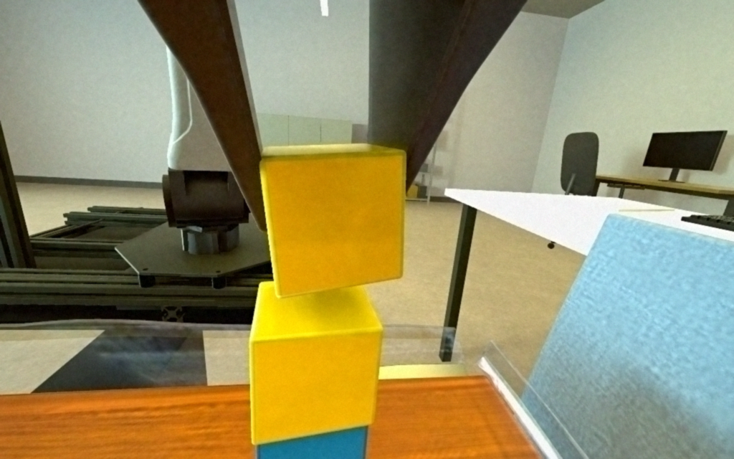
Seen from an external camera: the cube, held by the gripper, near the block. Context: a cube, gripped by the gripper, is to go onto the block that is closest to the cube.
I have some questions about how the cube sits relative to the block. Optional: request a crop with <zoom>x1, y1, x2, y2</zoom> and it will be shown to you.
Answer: <zoom>190, 110, 510, 430</zoom>
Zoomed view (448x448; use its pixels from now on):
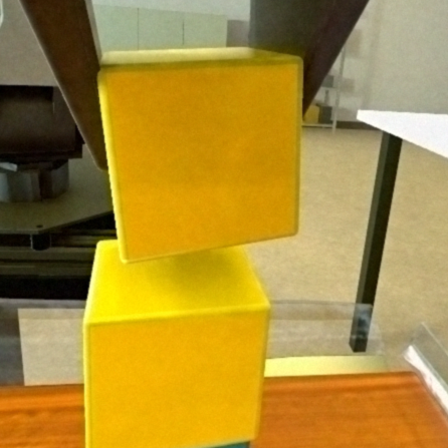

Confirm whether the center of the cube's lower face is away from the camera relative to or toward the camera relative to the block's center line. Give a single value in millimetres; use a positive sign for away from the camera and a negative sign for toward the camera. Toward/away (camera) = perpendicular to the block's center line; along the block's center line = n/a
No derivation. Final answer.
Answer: +2

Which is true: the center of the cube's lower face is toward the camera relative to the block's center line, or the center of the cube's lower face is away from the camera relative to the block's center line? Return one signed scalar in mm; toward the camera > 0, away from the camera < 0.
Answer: -2

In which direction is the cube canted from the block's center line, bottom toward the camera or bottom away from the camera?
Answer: Away

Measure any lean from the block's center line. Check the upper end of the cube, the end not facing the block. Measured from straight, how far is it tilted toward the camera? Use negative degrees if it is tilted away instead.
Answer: 3°

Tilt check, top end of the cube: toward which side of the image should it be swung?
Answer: Right

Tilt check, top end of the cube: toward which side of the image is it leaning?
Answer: Left

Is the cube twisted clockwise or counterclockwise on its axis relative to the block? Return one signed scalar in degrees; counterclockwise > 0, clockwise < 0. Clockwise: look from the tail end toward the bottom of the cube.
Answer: +2

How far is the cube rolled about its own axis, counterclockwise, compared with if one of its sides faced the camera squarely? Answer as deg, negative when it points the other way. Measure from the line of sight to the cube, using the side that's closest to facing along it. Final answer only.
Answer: +9

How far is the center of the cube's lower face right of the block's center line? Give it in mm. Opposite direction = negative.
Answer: +4

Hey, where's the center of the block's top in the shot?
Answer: [175, 268]

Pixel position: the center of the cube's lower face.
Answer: [199, 212]

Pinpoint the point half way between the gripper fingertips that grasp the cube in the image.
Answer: [199, 155]

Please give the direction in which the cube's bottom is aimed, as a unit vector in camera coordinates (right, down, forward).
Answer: [0.02, 0.94, 0.33]

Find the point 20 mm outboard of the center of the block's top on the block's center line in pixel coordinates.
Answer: [178, 167]

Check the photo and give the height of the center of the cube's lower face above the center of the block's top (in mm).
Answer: 11

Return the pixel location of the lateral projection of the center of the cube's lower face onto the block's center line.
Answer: [177, 216]

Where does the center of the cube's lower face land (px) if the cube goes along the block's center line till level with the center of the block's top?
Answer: [197, 262]

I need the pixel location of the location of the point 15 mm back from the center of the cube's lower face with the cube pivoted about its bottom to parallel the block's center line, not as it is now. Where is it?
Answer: [203, 135]

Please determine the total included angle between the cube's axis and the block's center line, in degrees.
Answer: 6
